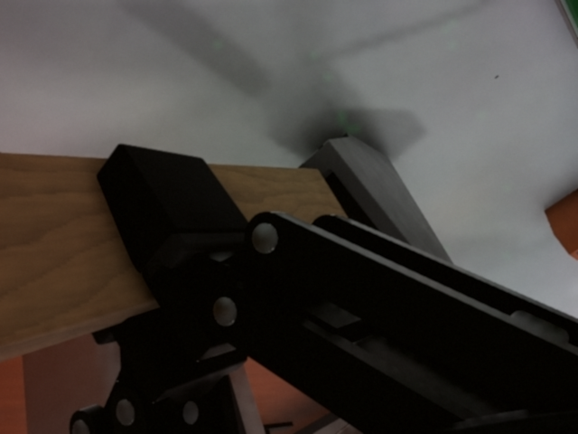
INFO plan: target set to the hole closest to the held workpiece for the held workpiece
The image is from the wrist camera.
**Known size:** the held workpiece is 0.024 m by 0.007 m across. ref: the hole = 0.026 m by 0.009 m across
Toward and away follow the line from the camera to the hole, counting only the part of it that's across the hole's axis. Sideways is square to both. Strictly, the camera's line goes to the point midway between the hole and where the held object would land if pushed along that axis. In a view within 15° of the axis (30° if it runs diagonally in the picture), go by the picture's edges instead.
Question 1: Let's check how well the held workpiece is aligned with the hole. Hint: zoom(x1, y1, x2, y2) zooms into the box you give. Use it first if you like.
zoom(230, 70, 470, 310)
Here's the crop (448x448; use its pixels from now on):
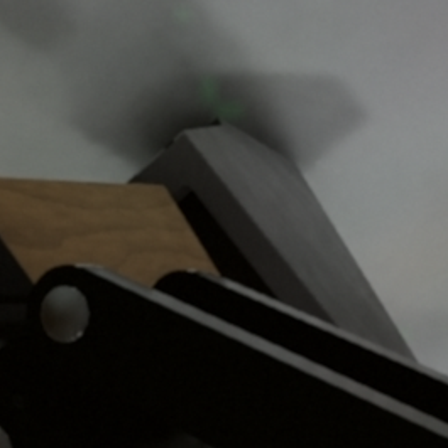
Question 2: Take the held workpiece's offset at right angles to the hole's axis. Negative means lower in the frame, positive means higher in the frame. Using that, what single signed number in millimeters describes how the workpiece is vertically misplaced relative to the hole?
+2.1 mm
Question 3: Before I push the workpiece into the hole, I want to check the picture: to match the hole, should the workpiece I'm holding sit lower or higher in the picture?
lower
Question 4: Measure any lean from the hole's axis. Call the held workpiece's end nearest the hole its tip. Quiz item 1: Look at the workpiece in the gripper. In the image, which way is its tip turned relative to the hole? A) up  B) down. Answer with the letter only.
B
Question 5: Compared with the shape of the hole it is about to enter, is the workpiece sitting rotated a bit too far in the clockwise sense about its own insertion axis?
Yes
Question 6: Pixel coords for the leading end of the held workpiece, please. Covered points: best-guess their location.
(186, 260)
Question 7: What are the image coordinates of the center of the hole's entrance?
(214, 259)
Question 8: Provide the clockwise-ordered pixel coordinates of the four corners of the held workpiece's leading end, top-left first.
(130, 208), (163, 183), (245, 314), (209, 337)
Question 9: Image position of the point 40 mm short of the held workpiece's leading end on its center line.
(54, 276)
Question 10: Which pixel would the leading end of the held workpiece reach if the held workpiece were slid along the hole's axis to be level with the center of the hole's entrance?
(211, 247)
